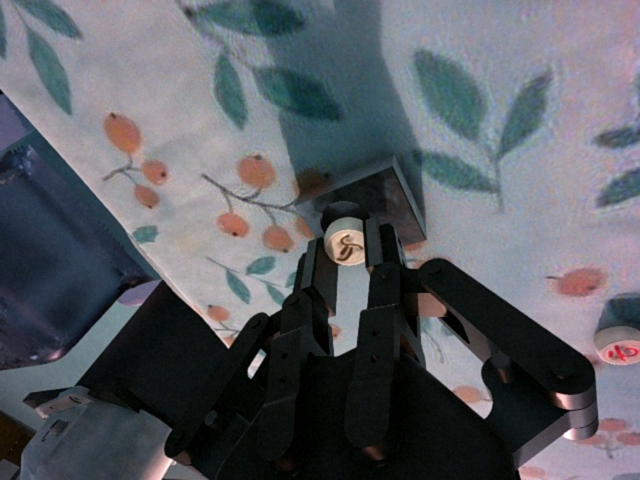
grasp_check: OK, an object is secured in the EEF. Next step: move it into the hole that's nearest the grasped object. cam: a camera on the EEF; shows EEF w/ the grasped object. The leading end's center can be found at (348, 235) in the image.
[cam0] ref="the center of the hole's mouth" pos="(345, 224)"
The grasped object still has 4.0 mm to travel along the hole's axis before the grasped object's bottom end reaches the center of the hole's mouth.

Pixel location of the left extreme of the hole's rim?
(320, 217)

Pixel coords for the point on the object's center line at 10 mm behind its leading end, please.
(348, 247)

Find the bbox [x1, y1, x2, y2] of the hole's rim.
[320, 201, 371, 244]

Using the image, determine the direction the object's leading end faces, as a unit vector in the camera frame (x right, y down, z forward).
[0.07, -0.61, 0.79]

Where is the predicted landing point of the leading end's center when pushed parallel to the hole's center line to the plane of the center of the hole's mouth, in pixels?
(349, 231)

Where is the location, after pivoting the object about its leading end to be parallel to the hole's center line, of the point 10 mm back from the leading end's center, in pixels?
(345, 247)

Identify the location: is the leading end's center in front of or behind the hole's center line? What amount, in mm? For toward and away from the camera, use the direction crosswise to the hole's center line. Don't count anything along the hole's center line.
4 mm behind

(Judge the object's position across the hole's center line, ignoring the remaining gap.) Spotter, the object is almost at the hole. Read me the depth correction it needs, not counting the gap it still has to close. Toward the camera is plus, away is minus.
+4 mm

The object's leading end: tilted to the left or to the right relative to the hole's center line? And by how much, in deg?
8 deg left

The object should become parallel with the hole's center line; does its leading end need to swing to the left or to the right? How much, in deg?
8 deg right
